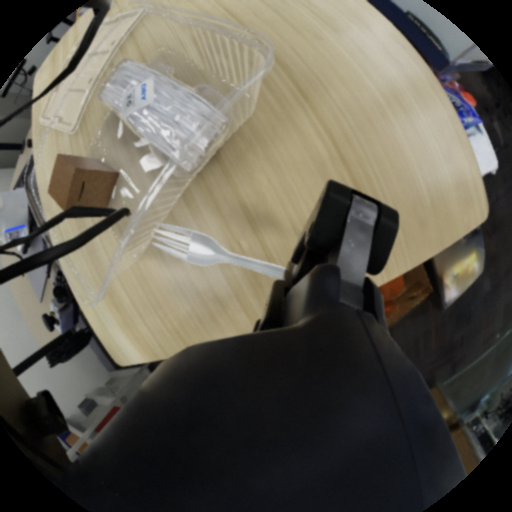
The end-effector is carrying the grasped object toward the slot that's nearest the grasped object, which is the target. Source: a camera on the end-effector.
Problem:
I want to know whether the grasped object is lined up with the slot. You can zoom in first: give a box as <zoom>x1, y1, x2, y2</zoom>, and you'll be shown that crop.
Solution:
<zoom>10, 70, 260, 320</zoom>
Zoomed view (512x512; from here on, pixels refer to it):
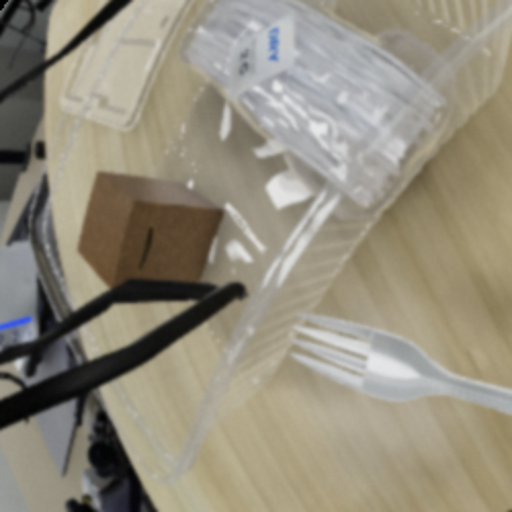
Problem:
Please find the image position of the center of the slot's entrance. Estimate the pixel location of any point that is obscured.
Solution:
[146, 248]
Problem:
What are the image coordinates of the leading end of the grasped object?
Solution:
[292, 333]
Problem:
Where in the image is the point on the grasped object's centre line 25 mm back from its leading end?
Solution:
[343, 350]
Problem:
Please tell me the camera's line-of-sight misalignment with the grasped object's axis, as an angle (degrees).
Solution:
61°
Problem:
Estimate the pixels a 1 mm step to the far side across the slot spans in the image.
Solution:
1.2
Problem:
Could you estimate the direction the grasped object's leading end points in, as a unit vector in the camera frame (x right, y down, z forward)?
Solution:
[-0.95, -0.31, 0.00]
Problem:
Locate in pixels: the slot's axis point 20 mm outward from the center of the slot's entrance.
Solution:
[163, 263]
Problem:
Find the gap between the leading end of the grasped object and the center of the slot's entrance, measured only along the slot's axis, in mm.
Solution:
124 mm
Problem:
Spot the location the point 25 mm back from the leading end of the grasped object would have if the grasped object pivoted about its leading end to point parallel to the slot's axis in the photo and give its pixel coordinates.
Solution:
[337, 365]
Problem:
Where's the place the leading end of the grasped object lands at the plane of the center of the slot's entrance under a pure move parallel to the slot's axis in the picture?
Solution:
[146, 221]
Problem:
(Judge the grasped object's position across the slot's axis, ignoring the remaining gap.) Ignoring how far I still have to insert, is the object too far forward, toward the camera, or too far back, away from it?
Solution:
It's too far forward.
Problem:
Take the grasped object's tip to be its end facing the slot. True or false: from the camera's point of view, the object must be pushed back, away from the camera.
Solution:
True
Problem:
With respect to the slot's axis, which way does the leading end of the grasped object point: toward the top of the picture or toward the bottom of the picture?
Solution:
down
